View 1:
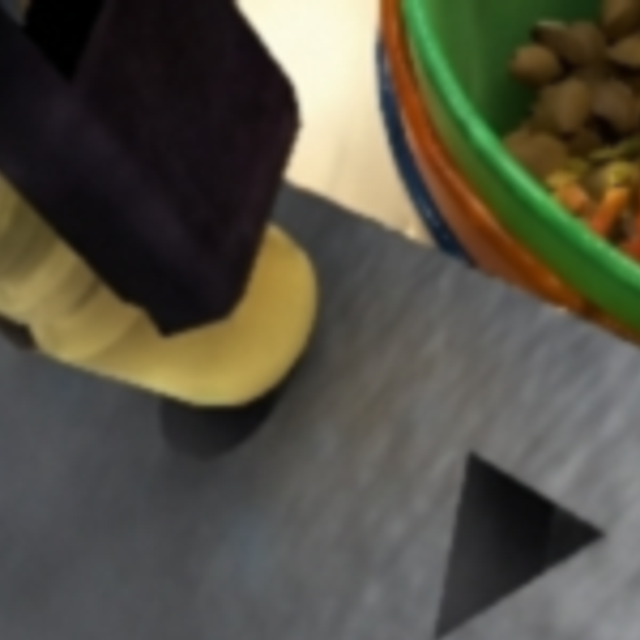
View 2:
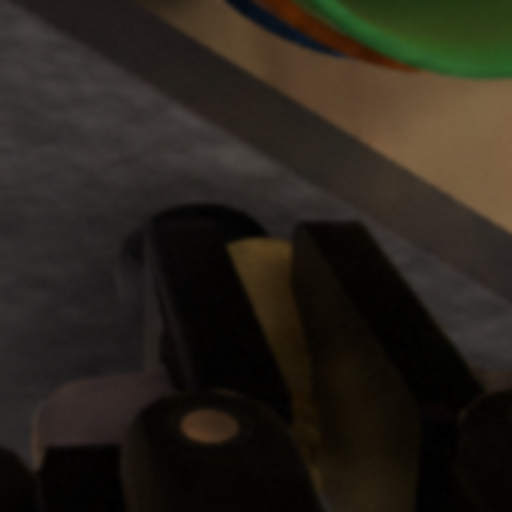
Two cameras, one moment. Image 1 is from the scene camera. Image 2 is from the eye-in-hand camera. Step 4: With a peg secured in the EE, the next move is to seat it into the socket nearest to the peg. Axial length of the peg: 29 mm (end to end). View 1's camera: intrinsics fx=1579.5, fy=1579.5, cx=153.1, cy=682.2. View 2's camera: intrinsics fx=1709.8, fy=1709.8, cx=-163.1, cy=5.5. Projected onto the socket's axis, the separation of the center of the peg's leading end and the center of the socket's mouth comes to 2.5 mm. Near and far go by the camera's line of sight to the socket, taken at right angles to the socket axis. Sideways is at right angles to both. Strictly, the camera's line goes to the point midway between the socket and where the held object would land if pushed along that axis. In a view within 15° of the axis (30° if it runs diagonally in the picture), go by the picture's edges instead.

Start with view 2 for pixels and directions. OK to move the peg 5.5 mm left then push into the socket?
No. Tilt the peg's back end 9° closer to the camera, pivoting on its leading end. Then make that move, and push it straight in.
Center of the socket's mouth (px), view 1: [230, 363]
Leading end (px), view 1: [259, 325]
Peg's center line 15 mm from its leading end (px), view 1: [117, 268]
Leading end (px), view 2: [250, 279]
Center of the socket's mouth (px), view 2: [195, 271]
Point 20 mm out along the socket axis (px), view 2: [204, 396]
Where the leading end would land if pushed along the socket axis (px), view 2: [249, 265]
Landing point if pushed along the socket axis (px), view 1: [280, 338]
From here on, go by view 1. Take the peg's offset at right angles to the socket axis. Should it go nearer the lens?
No
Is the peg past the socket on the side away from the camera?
No
